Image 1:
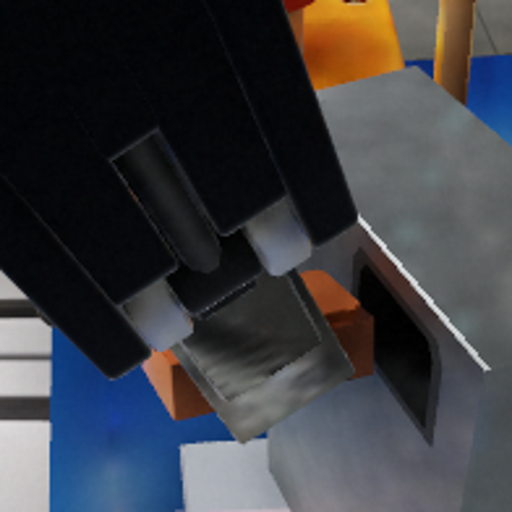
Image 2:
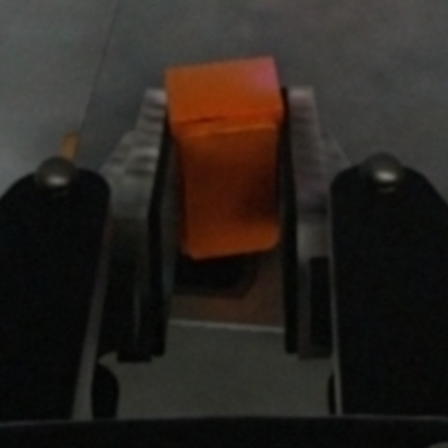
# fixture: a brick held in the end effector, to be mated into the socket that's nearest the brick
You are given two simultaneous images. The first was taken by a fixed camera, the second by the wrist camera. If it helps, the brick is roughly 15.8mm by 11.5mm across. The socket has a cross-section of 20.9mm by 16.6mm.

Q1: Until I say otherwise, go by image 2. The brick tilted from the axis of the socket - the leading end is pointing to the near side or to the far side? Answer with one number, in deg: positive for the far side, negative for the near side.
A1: 4
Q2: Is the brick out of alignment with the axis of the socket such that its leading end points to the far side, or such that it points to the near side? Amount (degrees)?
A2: Far side, 4 degrees
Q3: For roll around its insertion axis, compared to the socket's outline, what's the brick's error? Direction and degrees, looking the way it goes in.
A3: Counterclockwise 14°
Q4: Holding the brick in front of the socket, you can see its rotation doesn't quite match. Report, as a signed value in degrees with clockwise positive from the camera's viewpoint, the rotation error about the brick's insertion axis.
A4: -14 degrees
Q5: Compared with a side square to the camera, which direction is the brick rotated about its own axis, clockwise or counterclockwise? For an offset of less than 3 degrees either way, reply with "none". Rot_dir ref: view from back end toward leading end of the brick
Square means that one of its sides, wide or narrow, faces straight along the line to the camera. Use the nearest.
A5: Counterclockwise
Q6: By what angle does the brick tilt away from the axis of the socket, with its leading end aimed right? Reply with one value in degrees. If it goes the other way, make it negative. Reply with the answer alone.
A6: 1
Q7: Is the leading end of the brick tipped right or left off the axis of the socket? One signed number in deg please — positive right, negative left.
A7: 1
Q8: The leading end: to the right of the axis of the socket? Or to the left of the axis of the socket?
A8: Right
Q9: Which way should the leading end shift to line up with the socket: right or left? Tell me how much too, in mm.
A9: Left, 7.5 mm
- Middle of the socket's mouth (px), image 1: x=391, y=340
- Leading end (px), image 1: x=349, y=317
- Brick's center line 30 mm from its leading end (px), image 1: x=166, y=358
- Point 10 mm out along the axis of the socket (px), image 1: x=329, y=358
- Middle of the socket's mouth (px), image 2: x=181, y=239
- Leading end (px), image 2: x=228, y=227
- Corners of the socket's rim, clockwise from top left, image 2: x=126, y=193, x=251, y=202, x=241, y=289, x=106, y=279
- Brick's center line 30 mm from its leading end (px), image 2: x=224, y=101
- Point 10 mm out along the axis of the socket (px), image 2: x=179, y=197
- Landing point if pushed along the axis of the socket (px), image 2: x=228, y=239
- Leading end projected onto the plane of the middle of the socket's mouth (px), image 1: x=367, y=312
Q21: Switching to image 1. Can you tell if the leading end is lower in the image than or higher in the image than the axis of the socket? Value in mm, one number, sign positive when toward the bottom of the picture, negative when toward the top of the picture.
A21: -5.1
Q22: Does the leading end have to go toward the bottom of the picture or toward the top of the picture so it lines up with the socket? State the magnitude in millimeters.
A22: Down, 5.1 mm
